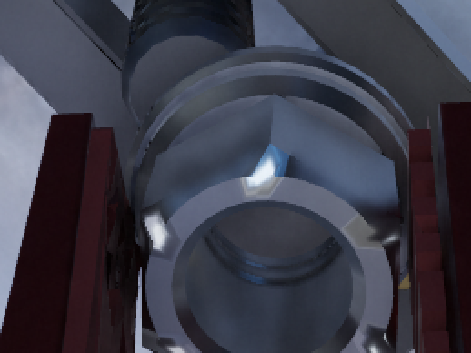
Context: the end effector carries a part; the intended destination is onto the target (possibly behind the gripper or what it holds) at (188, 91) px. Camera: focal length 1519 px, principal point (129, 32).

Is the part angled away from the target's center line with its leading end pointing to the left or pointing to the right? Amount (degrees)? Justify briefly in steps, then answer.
Leading end at (275, 191)
20 mm back along its center line: (269, 268)
If it were straight, that would be at (283, 273)
The difference has a component of 13.5 px to the left
At about 10.76 px/mm, that's 13.5 / 10.76 = 1.3 mm
Its rear end leans asin(1.3 / 20) = 4° that way, so its leading end points to the right
Answer: Right, 4°
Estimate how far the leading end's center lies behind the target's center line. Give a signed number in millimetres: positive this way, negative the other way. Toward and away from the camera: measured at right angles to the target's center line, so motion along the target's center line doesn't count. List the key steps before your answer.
Leading end at (275, 191), target at (188, 91)
Gap along the axis ≈ 2.8 mm
Pushed straight on, it lands at (275, 181)
Its miss has a component of 91.1 px away from the viewer
Scale that way ≈ 8.8 px/mm
Offset = 91.1 / 8.8 = 10.4 mm
Answer: 10.4
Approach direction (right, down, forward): [0.06, -0.28, 0.96]
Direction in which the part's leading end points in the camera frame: [0.12, -0.26, 0.96]
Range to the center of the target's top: 16.1 cm
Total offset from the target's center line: 13.8 mm
